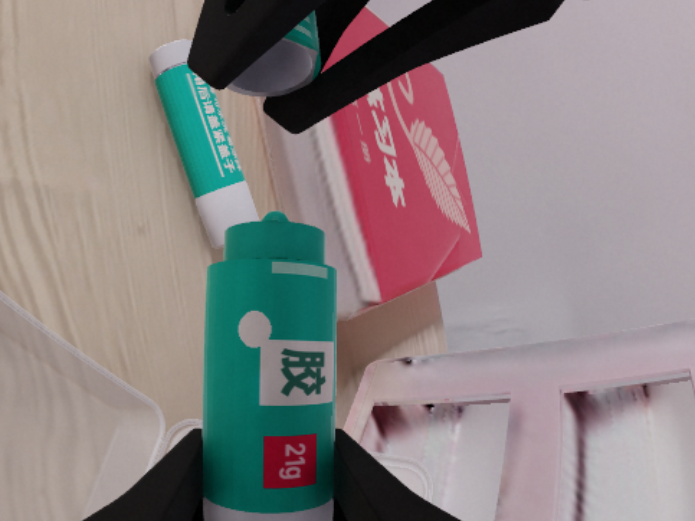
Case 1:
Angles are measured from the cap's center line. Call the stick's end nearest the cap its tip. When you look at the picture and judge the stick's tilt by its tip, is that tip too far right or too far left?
The tip is too far right.
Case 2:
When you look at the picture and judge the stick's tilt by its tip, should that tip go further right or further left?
The tip should go further left.
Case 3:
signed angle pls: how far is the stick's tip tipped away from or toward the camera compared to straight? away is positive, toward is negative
-3°
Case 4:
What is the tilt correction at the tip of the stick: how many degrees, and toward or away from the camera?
3° away from the camera
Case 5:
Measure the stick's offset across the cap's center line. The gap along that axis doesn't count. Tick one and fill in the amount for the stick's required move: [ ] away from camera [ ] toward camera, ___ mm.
Away from camera, 2 mm
